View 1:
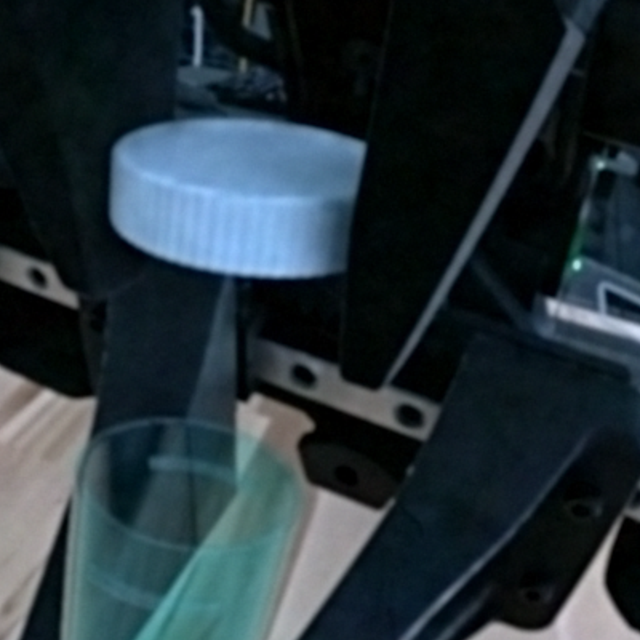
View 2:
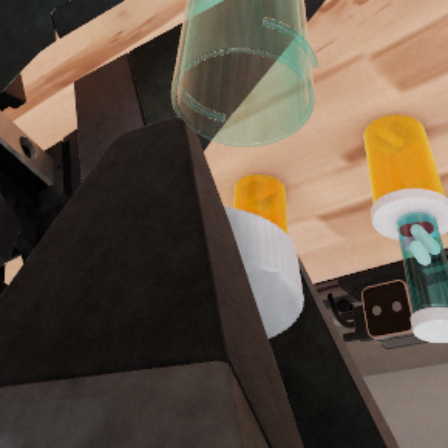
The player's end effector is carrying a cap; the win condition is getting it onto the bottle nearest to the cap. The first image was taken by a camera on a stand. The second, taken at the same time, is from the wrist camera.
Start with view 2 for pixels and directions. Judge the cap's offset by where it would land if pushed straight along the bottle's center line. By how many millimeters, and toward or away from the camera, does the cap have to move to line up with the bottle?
4.5 mm toward the camera.

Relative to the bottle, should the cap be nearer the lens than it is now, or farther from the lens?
Nearer

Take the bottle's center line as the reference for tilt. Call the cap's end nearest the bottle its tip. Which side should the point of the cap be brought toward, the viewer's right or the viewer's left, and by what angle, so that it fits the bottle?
The viewer's right, 7°

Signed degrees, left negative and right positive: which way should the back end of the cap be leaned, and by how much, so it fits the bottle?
-7°

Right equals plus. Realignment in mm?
4.9 mm

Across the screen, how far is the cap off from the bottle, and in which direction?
4.9 mm to the left

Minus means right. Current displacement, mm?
4.9 mm
